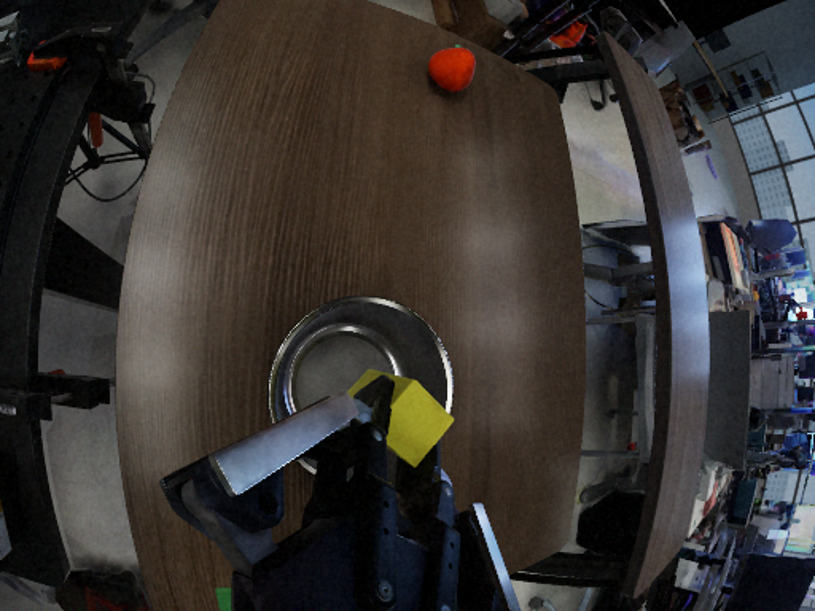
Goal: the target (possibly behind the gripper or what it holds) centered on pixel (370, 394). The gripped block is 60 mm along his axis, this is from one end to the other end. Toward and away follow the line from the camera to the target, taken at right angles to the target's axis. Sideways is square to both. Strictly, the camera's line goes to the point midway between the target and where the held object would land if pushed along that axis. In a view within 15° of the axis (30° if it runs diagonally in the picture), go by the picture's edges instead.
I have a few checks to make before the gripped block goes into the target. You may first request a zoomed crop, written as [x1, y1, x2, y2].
[220, 190, 600, 570]
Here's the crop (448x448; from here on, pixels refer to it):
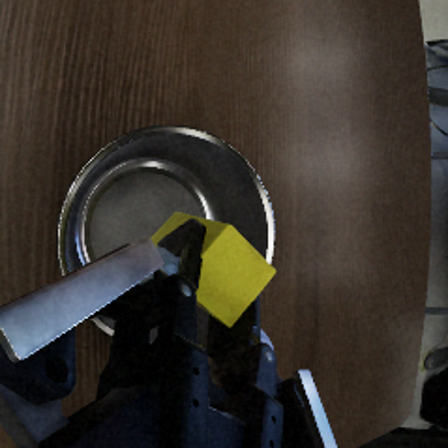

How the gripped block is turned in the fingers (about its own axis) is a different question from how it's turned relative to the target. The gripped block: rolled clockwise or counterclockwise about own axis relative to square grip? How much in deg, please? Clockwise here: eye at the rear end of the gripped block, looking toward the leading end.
1° clockwise
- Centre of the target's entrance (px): (177, 242)
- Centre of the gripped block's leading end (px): (176, 251)
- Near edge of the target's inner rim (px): (72, 197)
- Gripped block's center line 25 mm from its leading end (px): (195, 260)
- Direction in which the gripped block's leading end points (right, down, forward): [-0.44, 0.09, 0.89]
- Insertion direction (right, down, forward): [-0.45, 0.10, 0.89]
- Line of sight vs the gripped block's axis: 22°
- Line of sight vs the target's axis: 22°
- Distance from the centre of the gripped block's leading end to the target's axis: 4.5 mm
